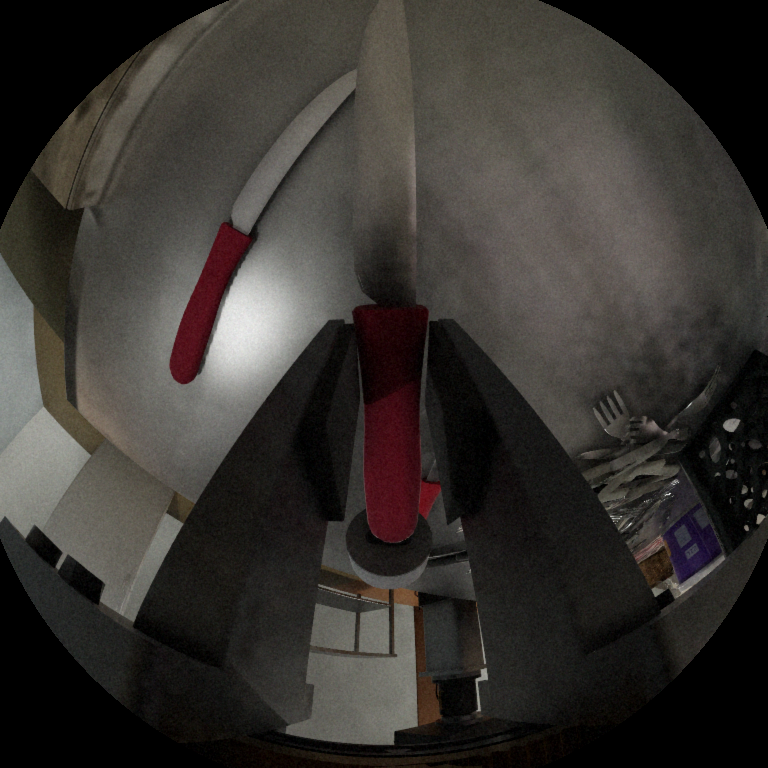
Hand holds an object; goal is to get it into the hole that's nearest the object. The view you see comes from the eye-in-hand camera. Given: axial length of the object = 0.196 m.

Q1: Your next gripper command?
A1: Swing the object's tail end 3° closer to the camera, pivoting on its leading end. Move the object 1.5 mm left and 2.7 mm farther from the camera. Then guide it straight in.
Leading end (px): (392, 538)
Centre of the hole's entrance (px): (389, 537)
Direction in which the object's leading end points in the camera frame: [0.02, 0.87, 0.50]
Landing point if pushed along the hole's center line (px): (392, 542)
